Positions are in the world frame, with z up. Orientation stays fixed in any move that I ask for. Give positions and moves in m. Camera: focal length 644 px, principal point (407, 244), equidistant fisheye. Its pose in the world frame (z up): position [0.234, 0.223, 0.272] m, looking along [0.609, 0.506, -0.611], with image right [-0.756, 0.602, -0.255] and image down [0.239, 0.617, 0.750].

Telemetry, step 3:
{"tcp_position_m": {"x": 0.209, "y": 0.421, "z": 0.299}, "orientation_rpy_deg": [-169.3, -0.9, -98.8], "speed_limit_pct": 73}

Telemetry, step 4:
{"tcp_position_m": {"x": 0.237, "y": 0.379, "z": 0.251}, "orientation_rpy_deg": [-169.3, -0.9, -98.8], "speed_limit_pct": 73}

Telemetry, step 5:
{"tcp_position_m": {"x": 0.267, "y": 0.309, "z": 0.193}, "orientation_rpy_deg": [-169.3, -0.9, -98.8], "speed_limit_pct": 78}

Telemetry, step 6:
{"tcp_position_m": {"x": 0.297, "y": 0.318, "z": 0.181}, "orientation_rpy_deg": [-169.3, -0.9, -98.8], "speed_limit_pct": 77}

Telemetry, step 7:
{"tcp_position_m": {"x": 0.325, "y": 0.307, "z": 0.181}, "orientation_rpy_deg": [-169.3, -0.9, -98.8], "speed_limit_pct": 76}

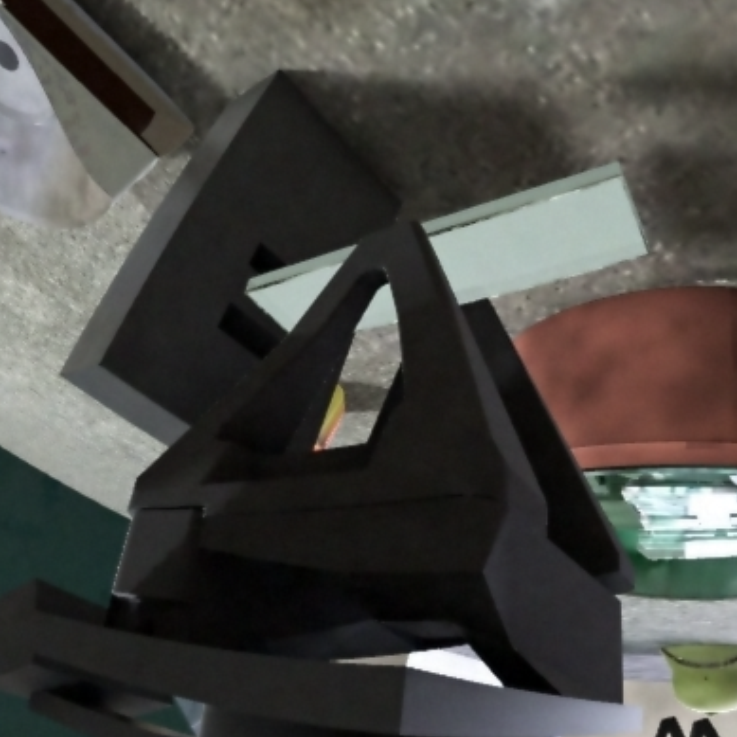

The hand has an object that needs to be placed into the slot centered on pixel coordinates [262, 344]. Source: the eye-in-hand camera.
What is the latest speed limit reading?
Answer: 76%
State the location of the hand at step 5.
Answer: {"x": 0.267, "y": 0.309, "z": 0.193}
